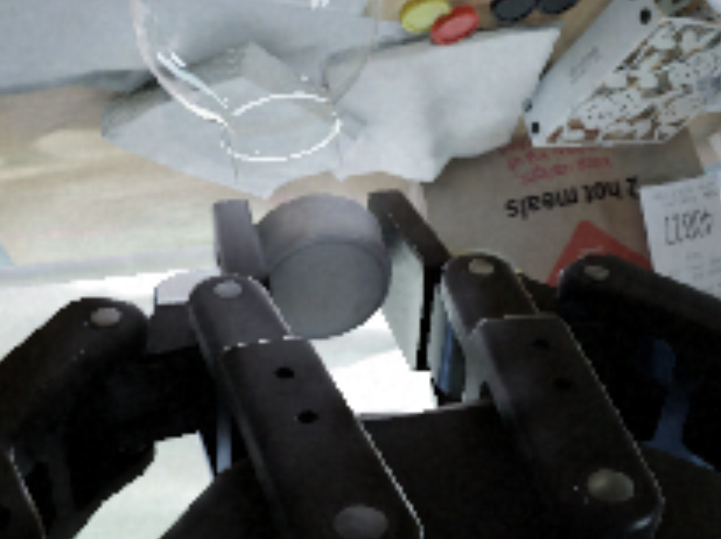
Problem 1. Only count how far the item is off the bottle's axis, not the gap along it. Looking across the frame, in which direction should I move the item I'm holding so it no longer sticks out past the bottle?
To the left.
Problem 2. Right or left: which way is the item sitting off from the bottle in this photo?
right
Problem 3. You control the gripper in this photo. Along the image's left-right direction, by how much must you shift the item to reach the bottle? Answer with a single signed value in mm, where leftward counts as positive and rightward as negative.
+2 mm
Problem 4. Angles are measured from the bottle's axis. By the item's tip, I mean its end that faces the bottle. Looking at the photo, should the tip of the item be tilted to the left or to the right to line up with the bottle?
To the right.
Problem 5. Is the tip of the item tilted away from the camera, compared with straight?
Yes
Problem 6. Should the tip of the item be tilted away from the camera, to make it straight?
No
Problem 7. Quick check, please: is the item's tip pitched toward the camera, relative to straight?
No
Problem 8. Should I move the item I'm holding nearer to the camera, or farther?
I should move it farther.
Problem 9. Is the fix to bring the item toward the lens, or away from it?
Away from the lens, 7 mm.
